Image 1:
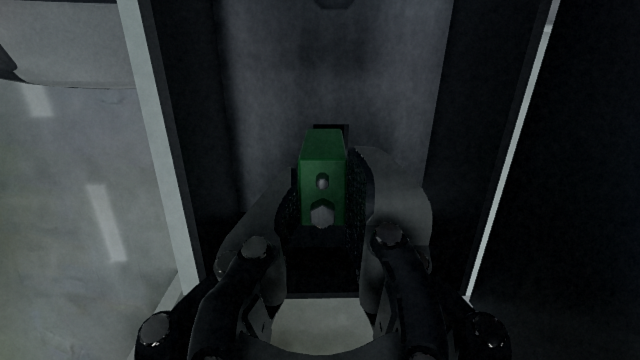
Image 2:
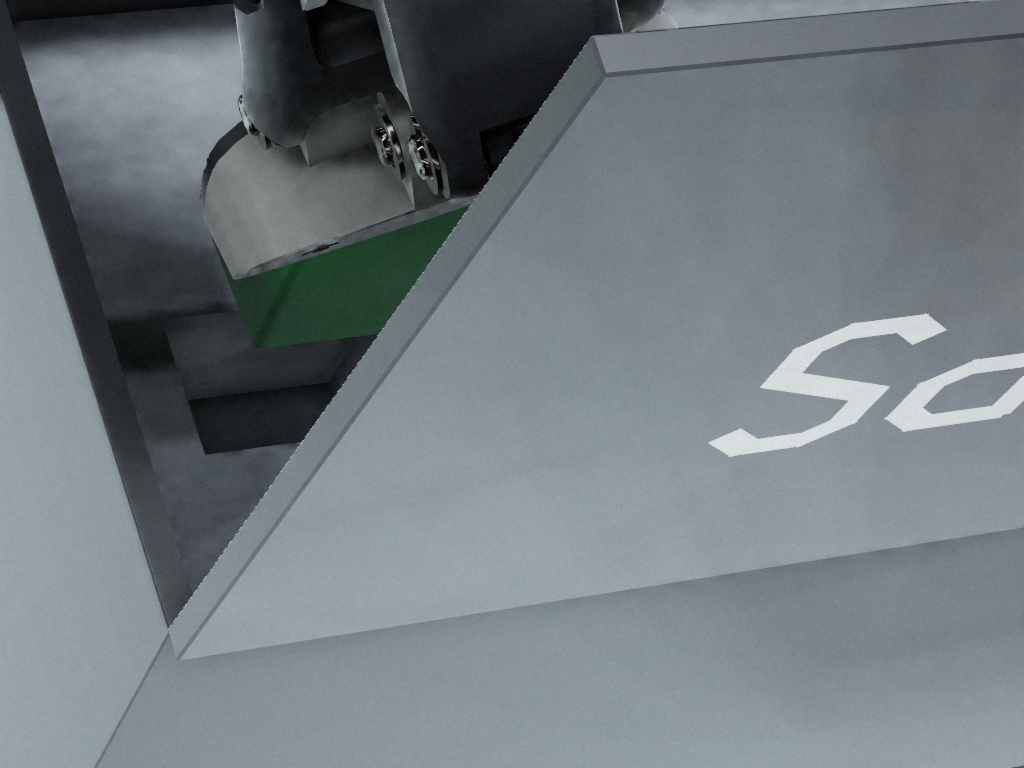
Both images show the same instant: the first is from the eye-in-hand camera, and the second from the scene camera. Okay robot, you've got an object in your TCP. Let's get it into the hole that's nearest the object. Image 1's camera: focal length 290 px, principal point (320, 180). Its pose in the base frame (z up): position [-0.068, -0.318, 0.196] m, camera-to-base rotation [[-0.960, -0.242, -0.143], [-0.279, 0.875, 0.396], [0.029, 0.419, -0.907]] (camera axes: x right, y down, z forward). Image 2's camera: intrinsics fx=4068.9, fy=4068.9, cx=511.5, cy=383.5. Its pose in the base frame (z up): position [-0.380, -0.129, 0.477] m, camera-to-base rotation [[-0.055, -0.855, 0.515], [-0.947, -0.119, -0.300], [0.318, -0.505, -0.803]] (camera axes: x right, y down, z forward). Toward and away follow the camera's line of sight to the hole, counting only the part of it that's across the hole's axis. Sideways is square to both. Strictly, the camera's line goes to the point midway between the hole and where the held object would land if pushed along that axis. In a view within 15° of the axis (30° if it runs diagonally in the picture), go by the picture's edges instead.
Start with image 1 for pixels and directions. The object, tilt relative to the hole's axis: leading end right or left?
right

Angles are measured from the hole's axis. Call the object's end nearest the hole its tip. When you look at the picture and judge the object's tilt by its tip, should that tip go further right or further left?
The tip should go further left.

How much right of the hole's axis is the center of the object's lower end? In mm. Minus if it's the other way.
-4.1

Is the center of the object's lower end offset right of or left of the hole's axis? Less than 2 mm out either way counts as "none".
left

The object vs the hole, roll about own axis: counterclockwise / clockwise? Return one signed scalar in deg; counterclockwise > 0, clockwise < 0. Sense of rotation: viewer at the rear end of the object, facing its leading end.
1

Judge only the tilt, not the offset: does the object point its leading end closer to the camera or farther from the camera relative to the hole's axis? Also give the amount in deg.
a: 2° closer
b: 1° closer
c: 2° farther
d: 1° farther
c

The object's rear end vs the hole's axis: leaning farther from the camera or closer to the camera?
closer

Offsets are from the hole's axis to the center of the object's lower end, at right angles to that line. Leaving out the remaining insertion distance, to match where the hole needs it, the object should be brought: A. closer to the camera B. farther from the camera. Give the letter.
B

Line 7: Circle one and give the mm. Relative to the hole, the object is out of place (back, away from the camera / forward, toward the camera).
Forward, toward the camera, 3.3 mm
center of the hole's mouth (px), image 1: (330, 150)
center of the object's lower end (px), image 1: (324, 154)
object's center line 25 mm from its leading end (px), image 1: (323, 171)
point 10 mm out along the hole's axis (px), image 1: (331, 155)
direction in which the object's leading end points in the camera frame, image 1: [0.02, -0.40, 0.92]
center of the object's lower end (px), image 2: (332, 282)
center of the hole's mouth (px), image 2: (293, 372)
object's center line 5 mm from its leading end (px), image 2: (343, 260)
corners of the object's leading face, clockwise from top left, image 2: (206, 236), (409, 213), (457, 328), (251, 354)
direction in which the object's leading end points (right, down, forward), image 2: [-0.32, 0.55, 0.77]
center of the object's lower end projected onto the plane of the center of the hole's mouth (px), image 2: (300, 341)
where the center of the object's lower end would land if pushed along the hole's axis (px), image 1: (323, 146)

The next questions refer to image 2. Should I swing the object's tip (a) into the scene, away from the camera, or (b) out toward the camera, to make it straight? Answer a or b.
a

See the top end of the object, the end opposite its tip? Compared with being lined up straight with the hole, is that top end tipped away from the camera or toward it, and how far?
Away from the camera, 3 degrees.
